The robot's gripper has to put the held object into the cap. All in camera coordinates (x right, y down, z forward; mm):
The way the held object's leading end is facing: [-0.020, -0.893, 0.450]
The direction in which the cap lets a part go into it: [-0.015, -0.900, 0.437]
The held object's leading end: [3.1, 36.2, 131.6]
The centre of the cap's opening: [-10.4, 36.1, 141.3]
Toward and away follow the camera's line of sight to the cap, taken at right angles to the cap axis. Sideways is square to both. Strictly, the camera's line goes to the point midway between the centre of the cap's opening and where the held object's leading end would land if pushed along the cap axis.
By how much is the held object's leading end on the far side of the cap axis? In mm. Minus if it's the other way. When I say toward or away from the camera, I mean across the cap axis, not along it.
-9.0
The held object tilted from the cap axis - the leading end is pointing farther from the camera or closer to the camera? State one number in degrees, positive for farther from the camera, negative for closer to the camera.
1
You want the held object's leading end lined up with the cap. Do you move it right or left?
Left
